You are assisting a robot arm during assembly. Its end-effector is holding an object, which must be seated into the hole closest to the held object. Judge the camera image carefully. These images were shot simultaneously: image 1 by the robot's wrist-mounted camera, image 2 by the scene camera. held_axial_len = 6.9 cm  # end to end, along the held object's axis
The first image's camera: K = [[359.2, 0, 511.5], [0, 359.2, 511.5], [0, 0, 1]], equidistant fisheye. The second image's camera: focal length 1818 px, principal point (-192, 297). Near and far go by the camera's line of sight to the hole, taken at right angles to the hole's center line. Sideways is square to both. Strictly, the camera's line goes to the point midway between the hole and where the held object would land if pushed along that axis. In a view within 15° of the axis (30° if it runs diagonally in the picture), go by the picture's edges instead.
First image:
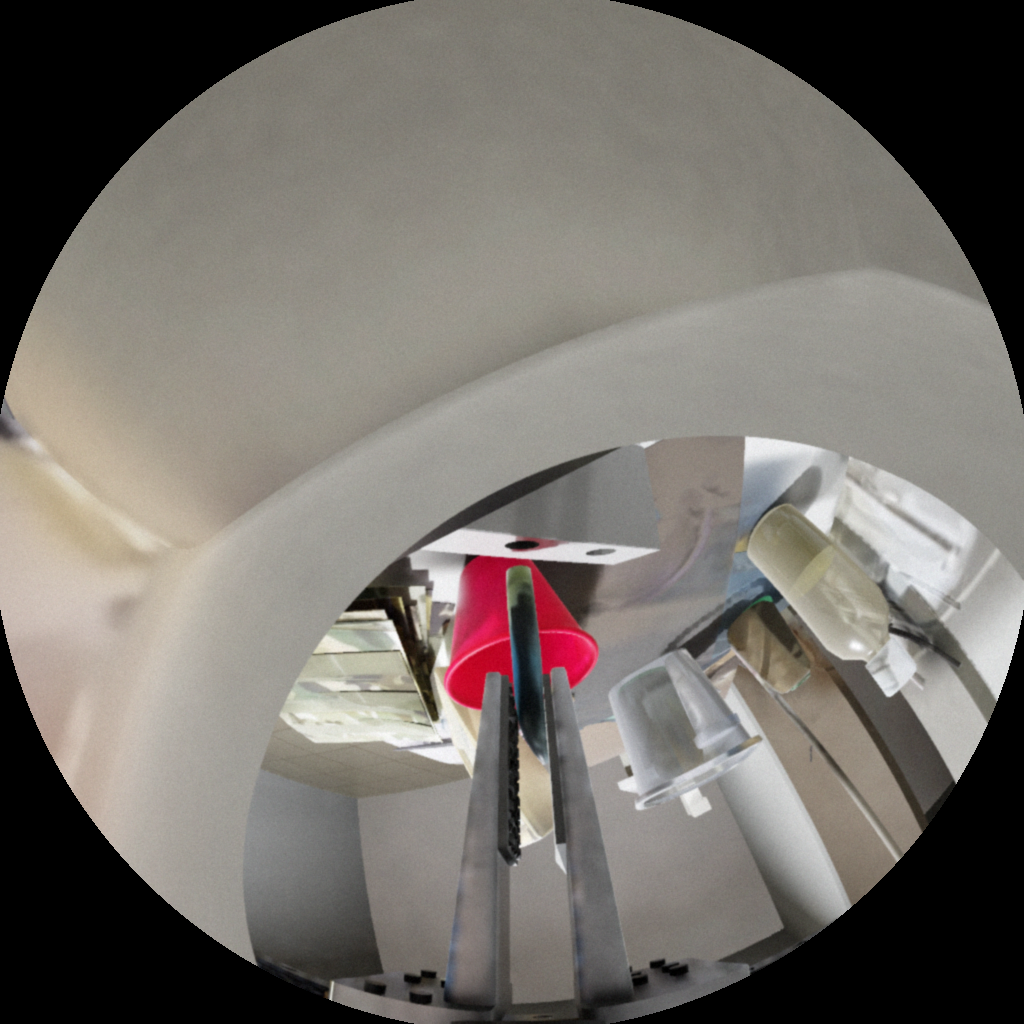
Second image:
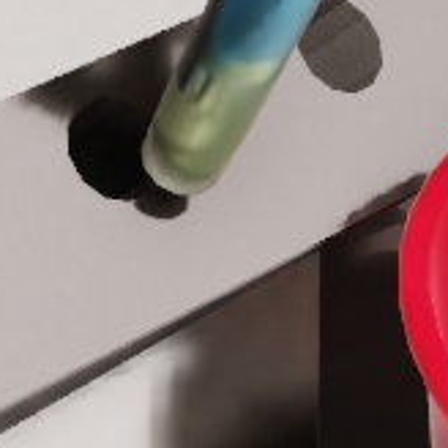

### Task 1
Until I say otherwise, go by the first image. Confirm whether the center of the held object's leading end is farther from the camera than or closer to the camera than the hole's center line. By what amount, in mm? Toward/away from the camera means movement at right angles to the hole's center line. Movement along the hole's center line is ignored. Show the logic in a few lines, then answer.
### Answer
The first image: leading end at (518, 571), hole at (522, 545)
The second image: leading end at (180, 160), hole at (115, 148)
Let g be the gap along the axis, d the offset away from the first image's camera, and s the offset to the right in the first image
s ≈ -1.6 mm
In the first image it looks 9.6 mm out along the axis: 0.97 g + 0.24 d = 9.6
In the second image it looks 5.4 mm across the axis (down is positive): 0.95 d - 0.31 s = 5.4
Solving: g = 8.6 mm, d = 5.2 mm
Answer: 5.2 mm farther
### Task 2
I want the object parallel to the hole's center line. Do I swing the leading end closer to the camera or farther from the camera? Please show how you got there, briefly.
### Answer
If it were straight, the object would be seen about 80° from end-on
It's seen about 63° from end-on
Its tail end leans 80 - 63 = 17° closer to the camera, so its leading end points farther from the camera
Answer: closer
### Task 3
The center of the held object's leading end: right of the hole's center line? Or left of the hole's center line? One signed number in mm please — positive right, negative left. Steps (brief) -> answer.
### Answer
Leading end at (518, 571), hole at (522, 545)
Gap along the axis ≈ 8.6 mm
Pushed straight in, it lands at (517, 548)
Its miss has a component of 4.3 px left
Scale that way ≈ 2.71 px/mm
Offset = 4.3 / 2.71 = 1.6 mm
Answer: -1.6
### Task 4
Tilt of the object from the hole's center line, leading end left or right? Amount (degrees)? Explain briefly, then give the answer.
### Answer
Leading end at (518, 571)
50 mm back along its center line: (531, 707)
If it were straight, that would be at (522, 706)
The difference has a component of 8.7 px right
At about 2.97 px/mm, that's 8.7 / 2.97 = 2.9 mm
Its tail end leans asin(2.9 / 50) = 3° that way, so its leading end points left
Answer: 3° left
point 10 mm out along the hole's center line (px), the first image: (522, 572)
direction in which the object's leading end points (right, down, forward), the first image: [-0.07, -0.80, 0.59]
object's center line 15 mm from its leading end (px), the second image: (221, 82)
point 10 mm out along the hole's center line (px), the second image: (157, 117)
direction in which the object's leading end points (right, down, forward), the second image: [-0.11, 0.48, 0.87]
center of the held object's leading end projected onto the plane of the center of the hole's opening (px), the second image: (143, 185)
